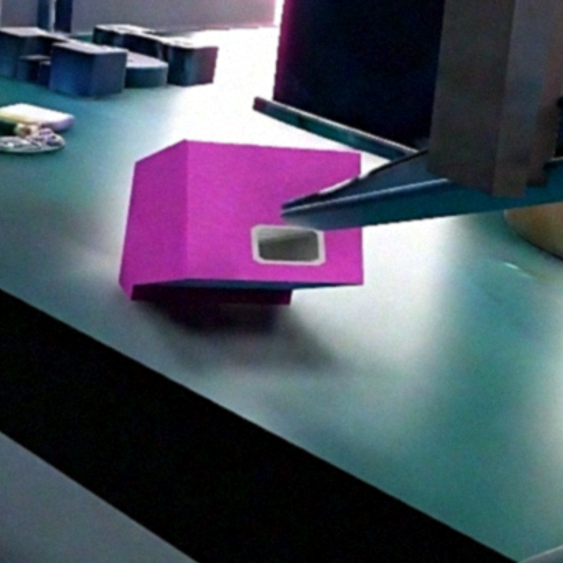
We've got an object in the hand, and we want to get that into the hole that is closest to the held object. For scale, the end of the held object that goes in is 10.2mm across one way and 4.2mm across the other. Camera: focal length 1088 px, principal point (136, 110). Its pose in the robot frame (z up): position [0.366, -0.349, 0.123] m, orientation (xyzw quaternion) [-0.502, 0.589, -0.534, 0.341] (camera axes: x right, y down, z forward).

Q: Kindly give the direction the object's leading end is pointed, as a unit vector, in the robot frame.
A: [0.91, -0.01, -0.41]
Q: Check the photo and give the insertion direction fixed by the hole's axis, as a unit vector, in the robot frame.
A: [0.92, 0.00, -0.40]
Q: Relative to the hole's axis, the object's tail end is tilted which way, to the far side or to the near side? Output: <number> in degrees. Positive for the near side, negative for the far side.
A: 0
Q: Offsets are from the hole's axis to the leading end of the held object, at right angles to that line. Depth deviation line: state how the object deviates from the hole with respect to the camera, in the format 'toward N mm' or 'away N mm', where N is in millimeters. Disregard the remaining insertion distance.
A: toward 4 mm
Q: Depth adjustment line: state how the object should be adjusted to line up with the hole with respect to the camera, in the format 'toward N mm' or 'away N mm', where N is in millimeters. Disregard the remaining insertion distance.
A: away 4 mm
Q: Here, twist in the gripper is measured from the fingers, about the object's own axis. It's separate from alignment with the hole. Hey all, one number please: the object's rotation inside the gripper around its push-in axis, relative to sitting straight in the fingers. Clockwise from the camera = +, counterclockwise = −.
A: 9°
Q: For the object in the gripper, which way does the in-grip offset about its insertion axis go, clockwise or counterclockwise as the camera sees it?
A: clockwise
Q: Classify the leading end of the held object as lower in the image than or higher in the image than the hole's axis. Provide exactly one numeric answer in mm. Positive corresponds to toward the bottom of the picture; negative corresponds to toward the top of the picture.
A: -4
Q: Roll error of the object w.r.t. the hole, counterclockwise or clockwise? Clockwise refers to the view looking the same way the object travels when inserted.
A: clockwise
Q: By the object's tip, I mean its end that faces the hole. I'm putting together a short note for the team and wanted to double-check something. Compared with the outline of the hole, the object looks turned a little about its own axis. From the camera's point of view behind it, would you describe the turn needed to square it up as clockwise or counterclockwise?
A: Counterclockwise
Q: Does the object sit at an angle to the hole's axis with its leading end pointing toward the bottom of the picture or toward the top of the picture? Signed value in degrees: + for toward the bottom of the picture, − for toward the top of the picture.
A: 1
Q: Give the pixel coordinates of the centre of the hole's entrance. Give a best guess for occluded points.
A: (288, 245)
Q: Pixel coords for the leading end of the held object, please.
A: (299, 217)
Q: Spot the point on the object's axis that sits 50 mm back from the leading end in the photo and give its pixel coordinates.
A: (487, 172)
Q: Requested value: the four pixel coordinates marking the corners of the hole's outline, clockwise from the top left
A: (257, 227), (318, 230), (319, 262), (257, 259)
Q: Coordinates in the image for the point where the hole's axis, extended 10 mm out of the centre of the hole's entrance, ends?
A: (314, 240)
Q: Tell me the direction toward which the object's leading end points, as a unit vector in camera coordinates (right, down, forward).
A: [-0.29, 0.19, 0.94]
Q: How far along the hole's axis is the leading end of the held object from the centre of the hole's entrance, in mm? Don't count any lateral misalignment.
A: 15 mm
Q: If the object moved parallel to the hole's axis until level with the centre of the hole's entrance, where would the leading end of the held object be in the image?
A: (261, 225)
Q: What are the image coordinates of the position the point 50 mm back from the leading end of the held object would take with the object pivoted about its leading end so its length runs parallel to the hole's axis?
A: (491, 177)
